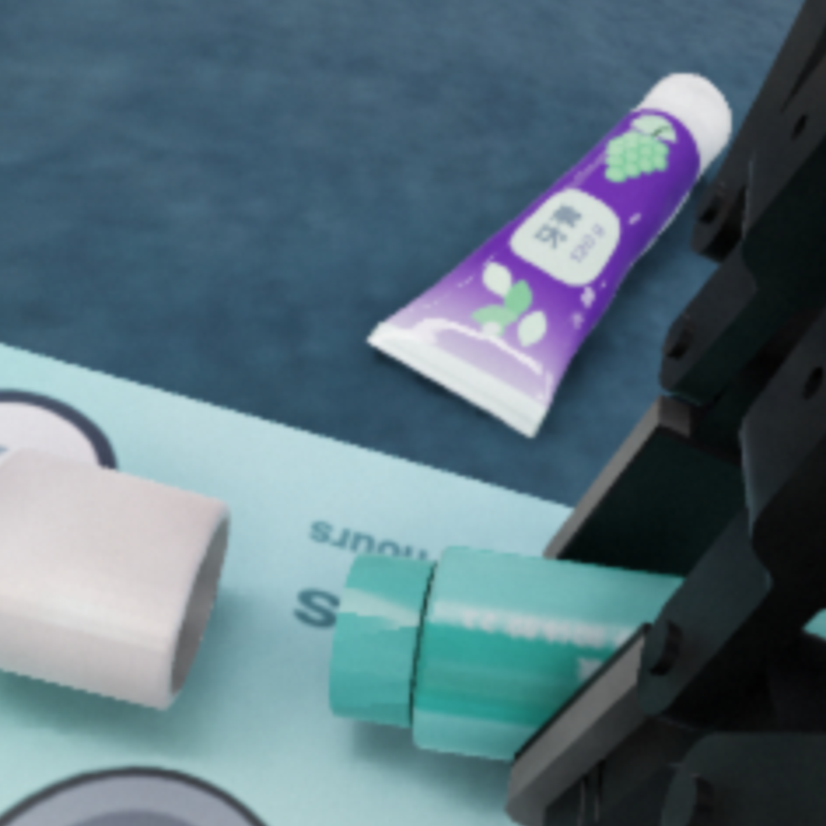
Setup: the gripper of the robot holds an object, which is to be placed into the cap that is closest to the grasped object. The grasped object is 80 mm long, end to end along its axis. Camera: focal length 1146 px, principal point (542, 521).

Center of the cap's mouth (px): (200, 605)
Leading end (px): (349, 633)
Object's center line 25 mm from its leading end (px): (546, 661)
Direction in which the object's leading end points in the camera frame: [-0.99, -0.14, 0.02]
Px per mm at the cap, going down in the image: 8.4
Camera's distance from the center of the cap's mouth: 14.5 cm
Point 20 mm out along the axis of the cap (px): (362, 648)
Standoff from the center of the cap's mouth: 18 mm
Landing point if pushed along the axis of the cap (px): (206, 595)
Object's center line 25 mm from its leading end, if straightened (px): (539, 683)
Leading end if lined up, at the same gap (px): (346, 644)
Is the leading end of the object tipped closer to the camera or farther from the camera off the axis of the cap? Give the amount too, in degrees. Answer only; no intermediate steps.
Farther, 10°
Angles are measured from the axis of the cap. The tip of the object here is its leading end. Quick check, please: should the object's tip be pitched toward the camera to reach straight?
Yes
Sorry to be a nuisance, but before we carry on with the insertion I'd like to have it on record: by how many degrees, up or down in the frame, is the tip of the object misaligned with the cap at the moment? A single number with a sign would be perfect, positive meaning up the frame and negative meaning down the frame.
-7°
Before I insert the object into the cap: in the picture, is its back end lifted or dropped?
Lifted
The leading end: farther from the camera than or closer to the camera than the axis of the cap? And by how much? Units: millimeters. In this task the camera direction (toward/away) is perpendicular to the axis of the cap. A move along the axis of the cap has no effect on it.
Hard to tell from this view: probably between 0 mm and 15 mm farther. A closer look or another angle would help.
